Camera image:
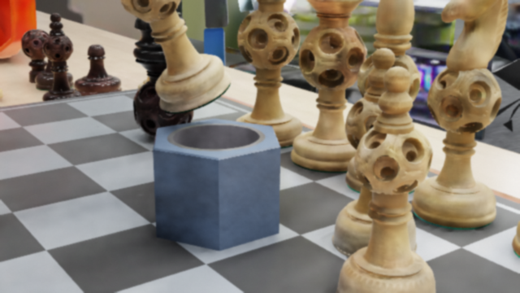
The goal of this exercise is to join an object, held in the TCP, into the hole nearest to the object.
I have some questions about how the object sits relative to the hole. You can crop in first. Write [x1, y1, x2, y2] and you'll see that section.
[60, 20, 320, 280]
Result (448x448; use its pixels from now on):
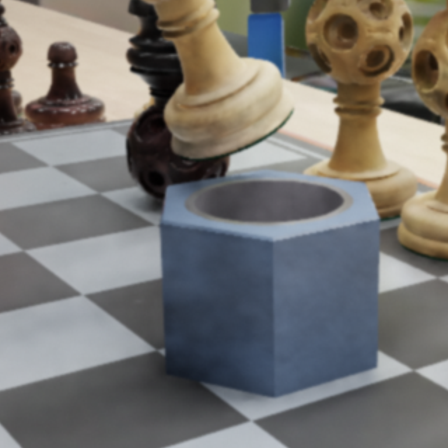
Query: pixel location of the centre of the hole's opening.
(268, 200)
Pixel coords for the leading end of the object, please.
(234, 125)
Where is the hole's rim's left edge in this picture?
(193, 201)
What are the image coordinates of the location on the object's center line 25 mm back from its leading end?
(190, 23)
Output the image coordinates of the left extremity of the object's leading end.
(172, 147)
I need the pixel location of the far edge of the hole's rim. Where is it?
(267, 180)
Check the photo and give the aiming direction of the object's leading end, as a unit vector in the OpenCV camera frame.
[0.32, 0.81, 0.49]
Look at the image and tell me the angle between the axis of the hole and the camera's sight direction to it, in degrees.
73 deg
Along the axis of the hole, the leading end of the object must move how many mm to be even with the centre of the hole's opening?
12 mm
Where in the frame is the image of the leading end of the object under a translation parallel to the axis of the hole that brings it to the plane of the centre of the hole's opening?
(235, 180)
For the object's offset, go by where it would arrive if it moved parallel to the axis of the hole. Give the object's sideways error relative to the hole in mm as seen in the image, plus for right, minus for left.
-7 mm
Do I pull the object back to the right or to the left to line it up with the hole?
right
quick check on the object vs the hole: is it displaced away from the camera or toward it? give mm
away from the camera, 16 mm
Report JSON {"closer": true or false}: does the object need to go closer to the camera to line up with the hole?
{"closer": true}
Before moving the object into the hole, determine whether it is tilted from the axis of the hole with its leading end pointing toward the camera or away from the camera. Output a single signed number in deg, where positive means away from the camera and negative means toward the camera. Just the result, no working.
12
